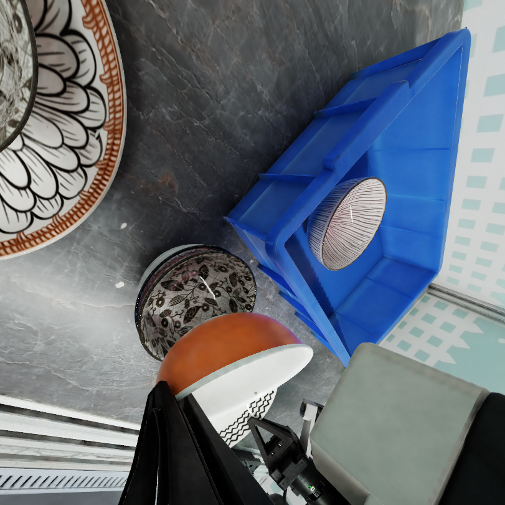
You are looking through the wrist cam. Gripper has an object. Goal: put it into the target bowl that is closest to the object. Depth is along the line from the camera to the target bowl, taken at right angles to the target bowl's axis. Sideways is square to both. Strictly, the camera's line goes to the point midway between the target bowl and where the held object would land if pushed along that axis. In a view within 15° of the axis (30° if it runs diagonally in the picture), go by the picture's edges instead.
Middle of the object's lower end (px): (212, 332)
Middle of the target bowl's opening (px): (205, 313)
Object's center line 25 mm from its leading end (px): (225, 360)
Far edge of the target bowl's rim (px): (229, 342)
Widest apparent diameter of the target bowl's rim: 127 px
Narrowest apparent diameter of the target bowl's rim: 92 px
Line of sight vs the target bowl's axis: 43.9 degrees
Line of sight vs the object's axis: 64.8 degrees
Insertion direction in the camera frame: [-0.50, -0.43, 0.75]
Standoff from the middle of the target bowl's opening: 26.0 mm

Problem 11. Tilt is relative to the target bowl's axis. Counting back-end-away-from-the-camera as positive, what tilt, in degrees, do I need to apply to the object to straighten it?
-14.9 degrees
